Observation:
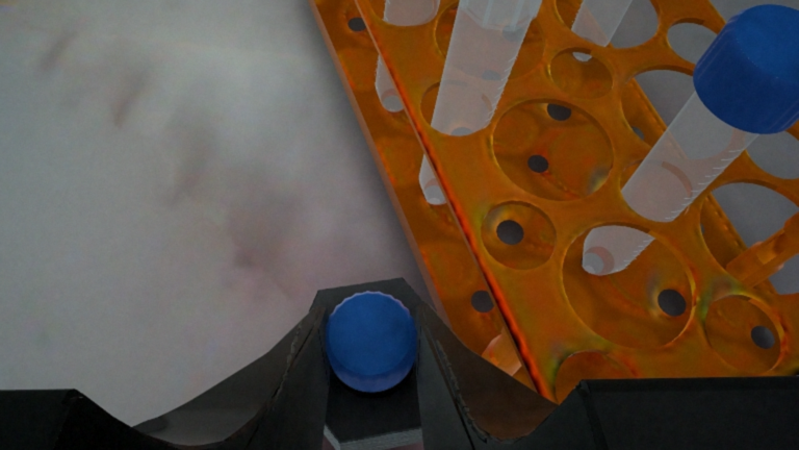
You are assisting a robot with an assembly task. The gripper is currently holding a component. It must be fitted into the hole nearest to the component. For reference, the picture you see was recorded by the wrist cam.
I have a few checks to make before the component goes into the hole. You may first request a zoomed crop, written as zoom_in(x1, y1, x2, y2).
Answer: zoom_in(300, 260, 470, 430)
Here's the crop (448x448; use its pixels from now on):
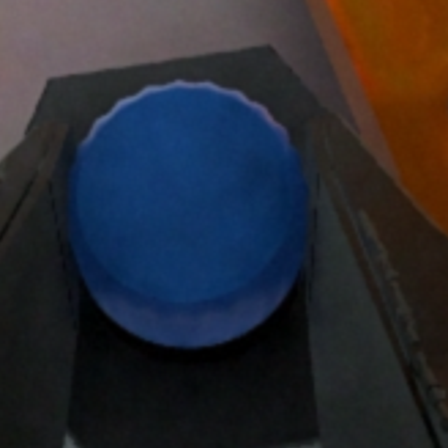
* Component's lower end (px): (190, 228)
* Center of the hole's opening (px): (192, 248)
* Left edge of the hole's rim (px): (78, 246)
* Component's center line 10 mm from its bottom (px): (186, 200)
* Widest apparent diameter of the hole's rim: 228 px
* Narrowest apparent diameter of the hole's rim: 224 px
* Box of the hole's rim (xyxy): [78, 138, 305, 364]
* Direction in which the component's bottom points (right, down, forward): [-0.01, 0.43, 0.90]
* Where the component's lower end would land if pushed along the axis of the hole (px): (187, 256)
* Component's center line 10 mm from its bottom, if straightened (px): (193, 197)
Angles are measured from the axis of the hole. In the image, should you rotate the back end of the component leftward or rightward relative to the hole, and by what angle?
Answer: Rightward, 3°
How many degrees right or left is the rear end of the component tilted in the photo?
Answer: 3° left.
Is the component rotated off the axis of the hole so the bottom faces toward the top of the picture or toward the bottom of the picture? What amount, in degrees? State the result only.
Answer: 1° up
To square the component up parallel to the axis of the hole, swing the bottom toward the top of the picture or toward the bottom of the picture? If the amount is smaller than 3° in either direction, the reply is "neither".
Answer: neither
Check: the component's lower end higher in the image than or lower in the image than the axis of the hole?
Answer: Lower
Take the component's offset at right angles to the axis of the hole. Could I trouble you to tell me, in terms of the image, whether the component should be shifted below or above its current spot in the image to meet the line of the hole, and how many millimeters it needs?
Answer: Above, 0.8 mm
